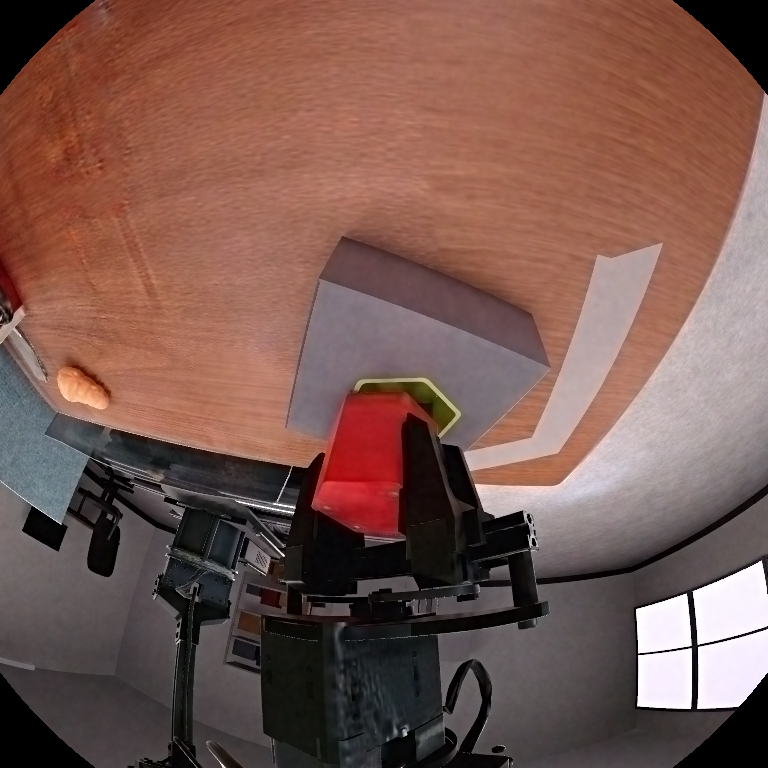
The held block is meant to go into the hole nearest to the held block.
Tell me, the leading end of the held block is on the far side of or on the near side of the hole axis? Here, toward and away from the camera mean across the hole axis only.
Far side

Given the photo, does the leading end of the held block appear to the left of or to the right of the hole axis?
Left

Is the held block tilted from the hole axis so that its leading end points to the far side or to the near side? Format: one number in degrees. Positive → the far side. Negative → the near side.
6

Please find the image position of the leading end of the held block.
[384, 427]

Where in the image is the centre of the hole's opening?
[400, 416]

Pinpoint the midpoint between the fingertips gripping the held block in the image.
[377, 449]

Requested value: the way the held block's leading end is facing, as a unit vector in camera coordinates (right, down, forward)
[0.11, -0.66, 0.74]

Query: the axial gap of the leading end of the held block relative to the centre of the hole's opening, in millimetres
4.1

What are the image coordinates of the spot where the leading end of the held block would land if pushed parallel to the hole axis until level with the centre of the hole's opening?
[385, 419]

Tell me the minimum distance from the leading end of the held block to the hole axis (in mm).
6.8
